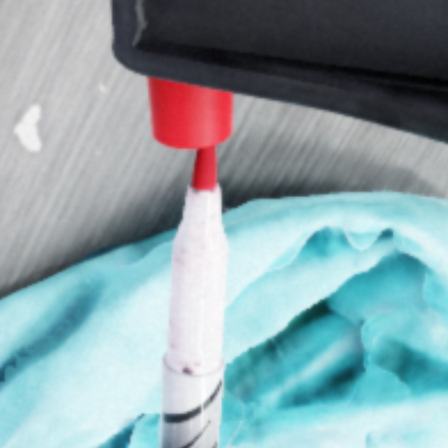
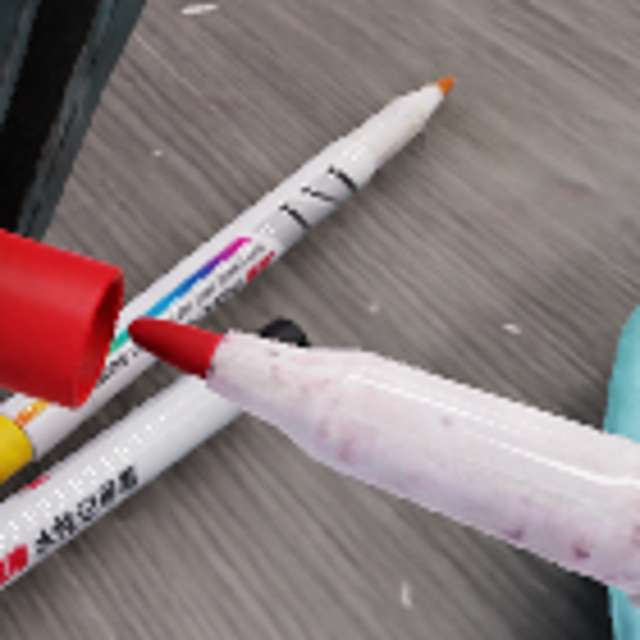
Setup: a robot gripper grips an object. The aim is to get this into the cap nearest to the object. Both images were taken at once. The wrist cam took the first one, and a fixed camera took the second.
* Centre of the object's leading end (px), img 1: (207, 136)
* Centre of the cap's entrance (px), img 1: (192, 132)
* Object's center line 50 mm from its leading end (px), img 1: (189, 429)
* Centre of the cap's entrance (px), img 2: (100, 341)
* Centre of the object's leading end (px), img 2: (129, 326)
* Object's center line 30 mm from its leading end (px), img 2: (557, 489)
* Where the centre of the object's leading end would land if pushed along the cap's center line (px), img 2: (111, 320)
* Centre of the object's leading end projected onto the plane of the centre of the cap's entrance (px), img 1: (206, 127)
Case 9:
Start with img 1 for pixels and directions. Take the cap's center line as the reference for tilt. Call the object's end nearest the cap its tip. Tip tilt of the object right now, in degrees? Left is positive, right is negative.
-5°
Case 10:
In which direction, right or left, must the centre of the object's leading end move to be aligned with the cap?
Left
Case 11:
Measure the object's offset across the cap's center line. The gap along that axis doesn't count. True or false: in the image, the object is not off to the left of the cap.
True
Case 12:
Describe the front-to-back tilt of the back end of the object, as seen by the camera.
Leaning toward the camera
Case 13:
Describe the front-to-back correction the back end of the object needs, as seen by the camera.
Leaning away from the camera
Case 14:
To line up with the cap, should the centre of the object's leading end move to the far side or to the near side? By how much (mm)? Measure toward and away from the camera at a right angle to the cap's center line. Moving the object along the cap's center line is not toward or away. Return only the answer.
Near side, 2 mm
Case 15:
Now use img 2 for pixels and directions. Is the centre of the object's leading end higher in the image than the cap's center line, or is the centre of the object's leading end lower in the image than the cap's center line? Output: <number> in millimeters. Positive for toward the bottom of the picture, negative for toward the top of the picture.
-2
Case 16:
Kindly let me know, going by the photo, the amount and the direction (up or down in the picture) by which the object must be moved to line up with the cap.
Down, 2 mm
